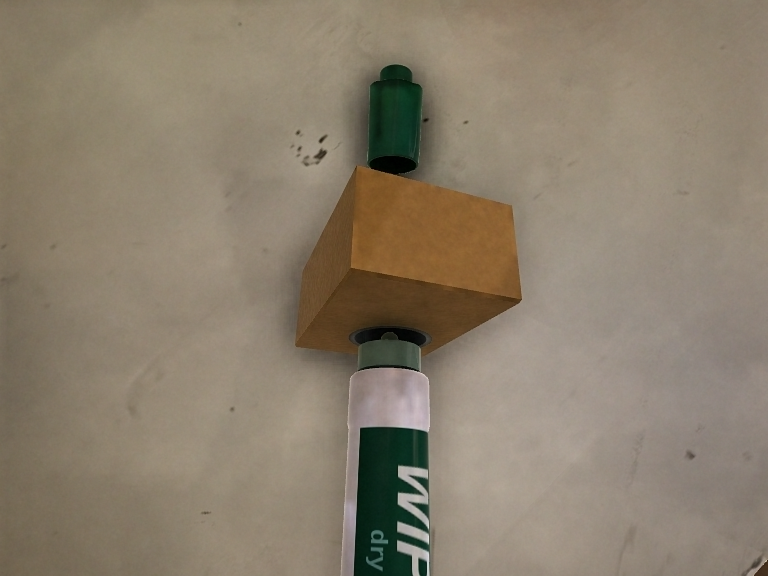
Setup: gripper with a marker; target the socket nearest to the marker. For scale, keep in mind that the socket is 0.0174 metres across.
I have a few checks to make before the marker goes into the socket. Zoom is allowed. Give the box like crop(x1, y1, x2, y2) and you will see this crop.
crop(190, 166, 600, 576)
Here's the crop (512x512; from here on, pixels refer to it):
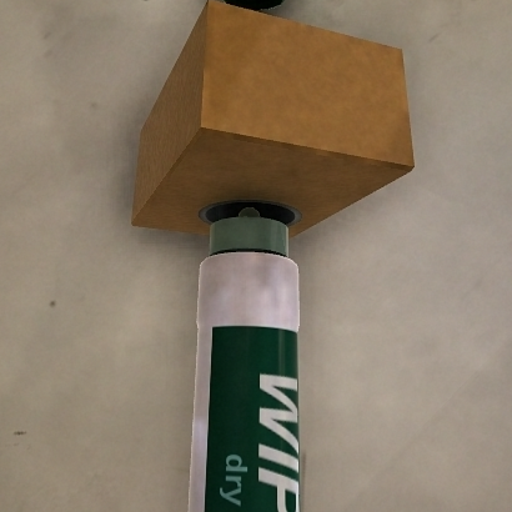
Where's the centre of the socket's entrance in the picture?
[250, 216]
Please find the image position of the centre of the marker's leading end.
[249, 207]
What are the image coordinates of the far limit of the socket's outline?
[249, 229]
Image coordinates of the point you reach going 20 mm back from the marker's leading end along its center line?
[247, 324]
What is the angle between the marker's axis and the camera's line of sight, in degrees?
70.5
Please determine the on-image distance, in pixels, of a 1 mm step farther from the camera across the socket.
1.5
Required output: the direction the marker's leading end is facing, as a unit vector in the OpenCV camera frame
[0.02, -0.91, 0.42]
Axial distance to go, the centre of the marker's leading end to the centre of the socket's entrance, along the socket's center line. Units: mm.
1 mm
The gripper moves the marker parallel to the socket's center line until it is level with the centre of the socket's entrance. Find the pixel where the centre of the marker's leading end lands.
[249, 200]
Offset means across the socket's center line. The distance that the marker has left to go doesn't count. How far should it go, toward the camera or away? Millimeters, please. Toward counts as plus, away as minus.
-9 mm
